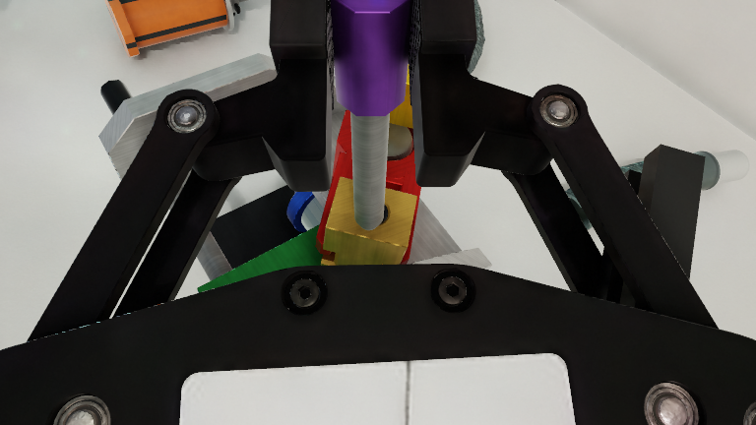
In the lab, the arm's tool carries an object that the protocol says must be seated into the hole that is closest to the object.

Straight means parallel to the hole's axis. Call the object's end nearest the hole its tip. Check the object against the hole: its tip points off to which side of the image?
Right

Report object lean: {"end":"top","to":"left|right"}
{"end":"top","to":"left"}

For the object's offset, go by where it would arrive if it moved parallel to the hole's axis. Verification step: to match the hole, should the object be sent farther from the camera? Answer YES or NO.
YES
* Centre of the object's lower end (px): (368, 222)
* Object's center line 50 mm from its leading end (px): (370, 99)
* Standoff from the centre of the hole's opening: 4 mm
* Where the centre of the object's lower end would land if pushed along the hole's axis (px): (367, 229)
